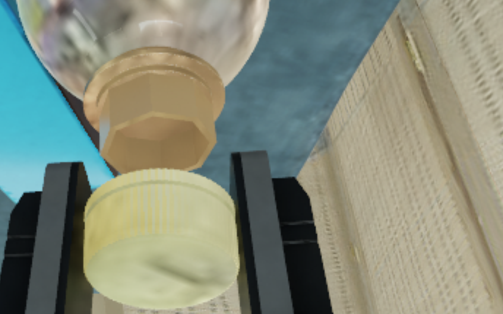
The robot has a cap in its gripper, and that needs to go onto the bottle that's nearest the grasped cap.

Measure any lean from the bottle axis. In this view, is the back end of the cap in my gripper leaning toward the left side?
Yes
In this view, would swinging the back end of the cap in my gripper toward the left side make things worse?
Yes
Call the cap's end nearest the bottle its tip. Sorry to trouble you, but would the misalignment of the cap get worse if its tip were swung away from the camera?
Yes
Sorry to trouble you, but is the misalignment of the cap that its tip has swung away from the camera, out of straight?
Yes
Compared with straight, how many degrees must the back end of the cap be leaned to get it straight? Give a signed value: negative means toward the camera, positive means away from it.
+6°
